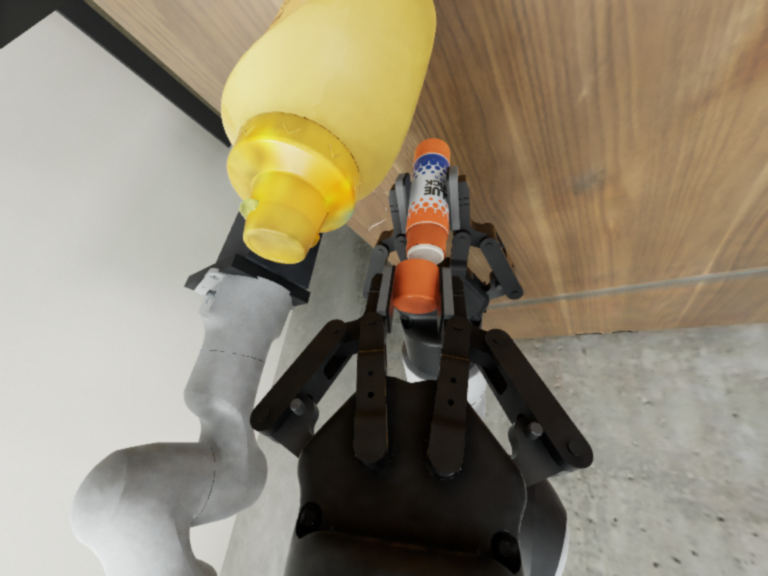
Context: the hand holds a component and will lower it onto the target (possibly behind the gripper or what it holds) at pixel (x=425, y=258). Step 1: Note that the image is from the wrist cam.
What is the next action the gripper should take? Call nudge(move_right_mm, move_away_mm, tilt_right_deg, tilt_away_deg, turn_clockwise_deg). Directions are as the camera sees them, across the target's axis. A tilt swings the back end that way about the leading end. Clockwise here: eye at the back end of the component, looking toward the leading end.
nudge(4.7, -4.6, -1, 0, 0)
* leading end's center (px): x=417, y=270
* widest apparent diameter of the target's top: 37 px
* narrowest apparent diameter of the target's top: 20 px
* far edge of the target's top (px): x=424, y=267
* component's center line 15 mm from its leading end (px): x=415, y=291
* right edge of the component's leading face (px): x=439, y=271
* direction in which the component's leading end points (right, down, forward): [0.10, -0.89, 0.43]
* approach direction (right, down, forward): [0.11, -0.89, 0.44]
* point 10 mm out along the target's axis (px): x=424, y=272
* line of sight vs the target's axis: 57 degrees
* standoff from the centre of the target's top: 6.2 mm
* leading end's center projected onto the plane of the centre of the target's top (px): x=417, y=261
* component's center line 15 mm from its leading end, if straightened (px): x=415, y=291
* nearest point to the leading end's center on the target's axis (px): x=424, y=266
